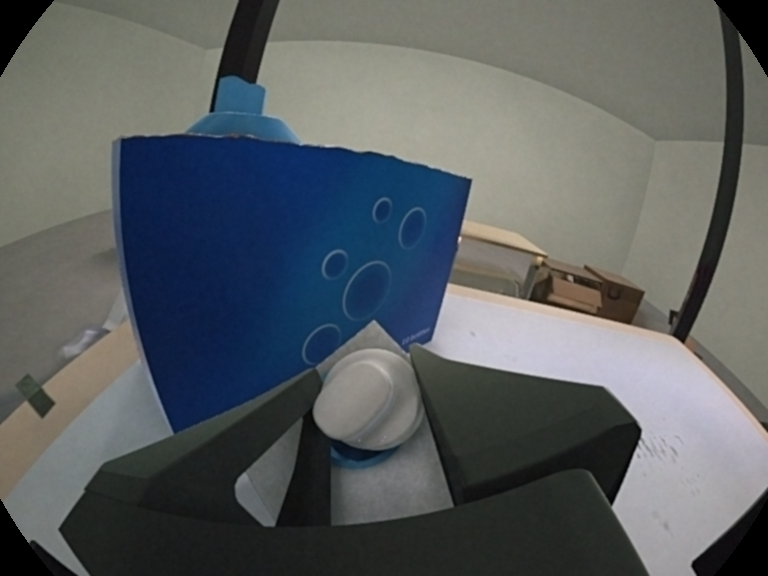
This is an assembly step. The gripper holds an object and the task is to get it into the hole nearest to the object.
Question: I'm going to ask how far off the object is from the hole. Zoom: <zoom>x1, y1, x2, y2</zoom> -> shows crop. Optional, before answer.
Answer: <zoom>250, 260, 520, 530</zoom>
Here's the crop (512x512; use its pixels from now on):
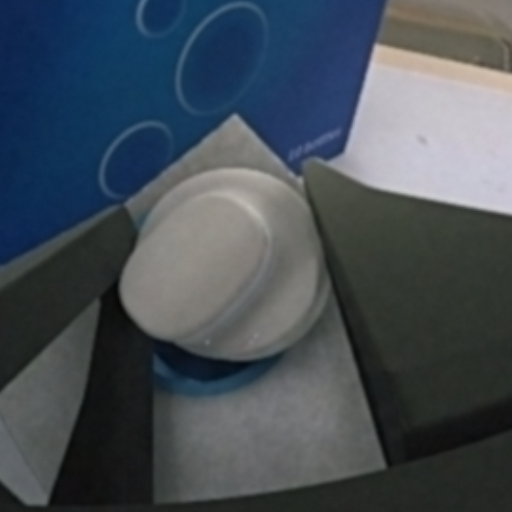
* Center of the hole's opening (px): (197, 291)
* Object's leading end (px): (242, 272)
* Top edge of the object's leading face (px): (242, 190)
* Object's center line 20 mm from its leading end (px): (214, 251)
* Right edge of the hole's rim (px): (289, 289)
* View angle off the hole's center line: 19 degrees
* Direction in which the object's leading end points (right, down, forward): [0.19, 0.52, 0.83]
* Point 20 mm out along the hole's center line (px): (161, 271)
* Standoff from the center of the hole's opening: 1.2 mm
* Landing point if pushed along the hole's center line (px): (243, 274)

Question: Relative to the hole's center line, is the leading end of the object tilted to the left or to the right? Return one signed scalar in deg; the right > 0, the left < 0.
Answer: 0

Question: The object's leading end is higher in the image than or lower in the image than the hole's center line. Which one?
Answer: Higher

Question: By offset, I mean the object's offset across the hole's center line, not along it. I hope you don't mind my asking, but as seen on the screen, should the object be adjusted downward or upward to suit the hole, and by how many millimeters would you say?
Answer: Downward, 3.4 mm

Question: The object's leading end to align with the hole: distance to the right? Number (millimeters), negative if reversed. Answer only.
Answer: -9.1
